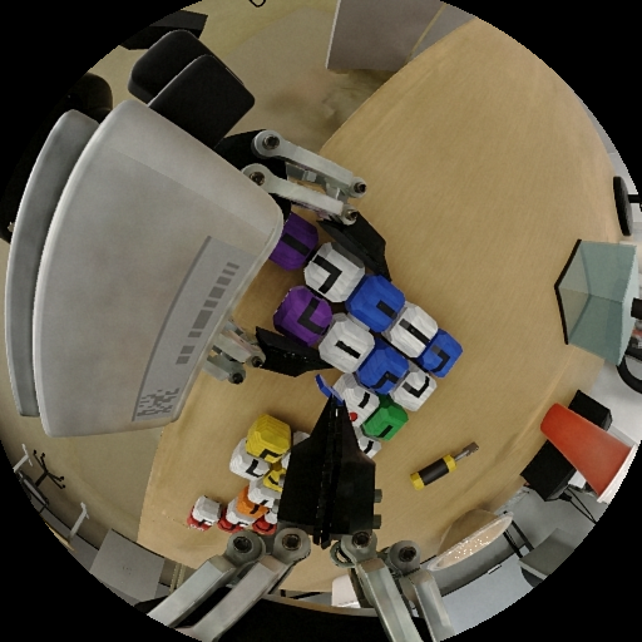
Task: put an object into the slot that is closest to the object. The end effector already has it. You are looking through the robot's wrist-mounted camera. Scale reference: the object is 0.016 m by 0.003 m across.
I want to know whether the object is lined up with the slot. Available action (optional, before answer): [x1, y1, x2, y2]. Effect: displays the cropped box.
[270, 310, 400, 440]
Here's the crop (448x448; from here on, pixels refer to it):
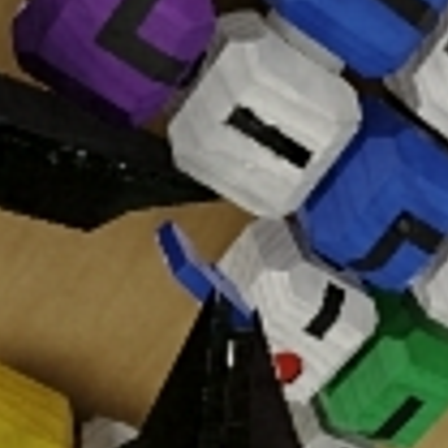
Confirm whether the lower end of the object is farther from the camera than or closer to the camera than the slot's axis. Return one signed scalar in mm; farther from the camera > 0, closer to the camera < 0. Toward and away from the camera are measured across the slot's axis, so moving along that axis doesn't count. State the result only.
+10
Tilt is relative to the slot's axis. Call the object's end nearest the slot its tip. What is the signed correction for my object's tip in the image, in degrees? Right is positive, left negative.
6°
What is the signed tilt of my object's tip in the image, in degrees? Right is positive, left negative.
-6°
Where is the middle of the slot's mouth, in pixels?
(271, 139)
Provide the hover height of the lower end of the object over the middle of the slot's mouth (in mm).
10 mm
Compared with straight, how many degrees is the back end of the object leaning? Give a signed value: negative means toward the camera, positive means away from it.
-8°
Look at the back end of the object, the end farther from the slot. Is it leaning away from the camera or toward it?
Toward it
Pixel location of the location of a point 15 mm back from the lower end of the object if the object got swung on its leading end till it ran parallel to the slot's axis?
(203, 301)
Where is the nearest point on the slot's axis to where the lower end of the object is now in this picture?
(283, 161)
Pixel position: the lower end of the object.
(192, 252)
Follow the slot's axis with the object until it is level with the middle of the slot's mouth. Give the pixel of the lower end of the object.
(186, 225)
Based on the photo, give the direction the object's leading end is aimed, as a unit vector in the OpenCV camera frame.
[-0.15, -0.08, 0.99]
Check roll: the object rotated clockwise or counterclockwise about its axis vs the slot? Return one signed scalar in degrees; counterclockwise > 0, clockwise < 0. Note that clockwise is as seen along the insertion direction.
-13
